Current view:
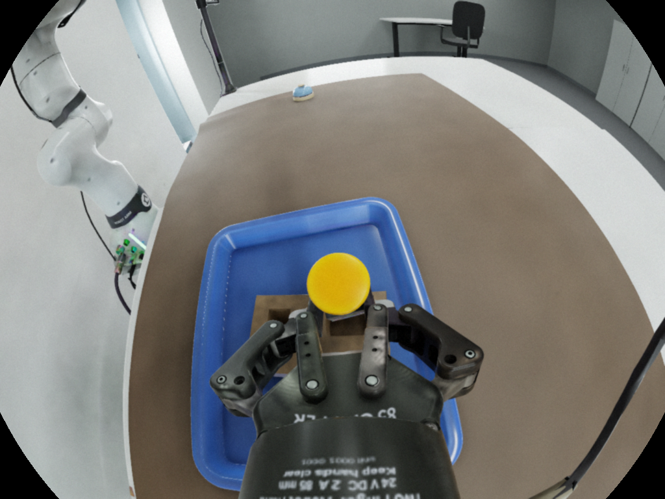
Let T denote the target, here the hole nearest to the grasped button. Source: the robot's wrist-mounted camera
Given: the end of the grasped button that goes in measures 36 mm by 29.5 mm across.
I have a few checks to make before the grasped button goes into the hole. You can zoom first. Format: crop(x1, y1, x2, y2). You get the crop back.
crop(290, 210, 440, 360)
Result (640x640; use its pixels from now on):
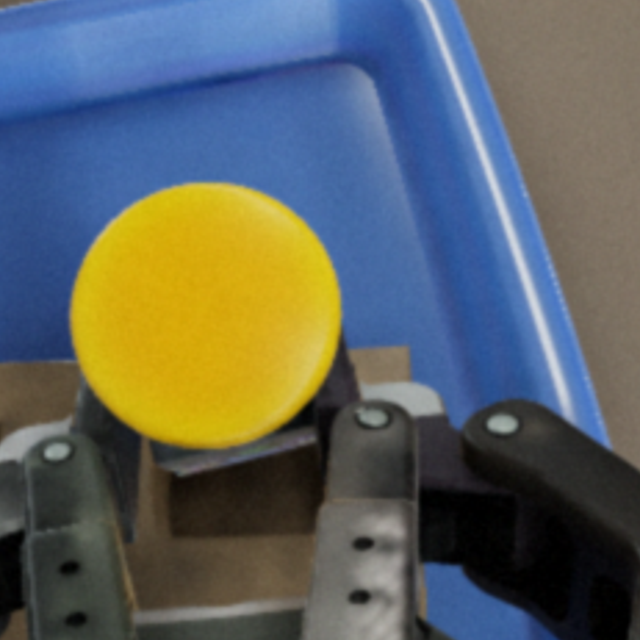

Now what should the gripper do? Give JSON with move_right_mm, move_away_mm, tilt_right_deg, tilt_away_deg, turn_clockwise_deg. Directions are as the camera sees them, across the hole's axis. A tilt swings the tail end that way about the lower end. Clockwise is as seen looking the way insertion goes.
{"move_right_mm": -4.4, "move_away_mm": -5.0, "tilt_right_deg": 2, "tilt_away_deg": 15, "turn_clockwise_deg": 13}

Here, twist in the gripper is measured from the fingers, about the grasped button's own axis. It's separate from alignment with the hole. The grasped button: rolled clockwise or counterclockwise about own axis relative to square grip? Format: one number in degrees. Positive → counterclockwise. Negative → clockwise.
7.6
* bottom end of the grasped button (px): x=239, y=392
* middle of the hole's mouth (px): x=238, y=464
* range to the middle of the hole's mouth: 24.8 cm
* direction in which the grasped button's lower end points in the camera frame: [0.12, 0.35, 0.93]
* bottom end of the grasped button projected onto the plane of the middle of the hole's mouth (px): x=251, y=440
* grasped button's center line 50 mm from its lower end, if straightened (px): x=209, y=273
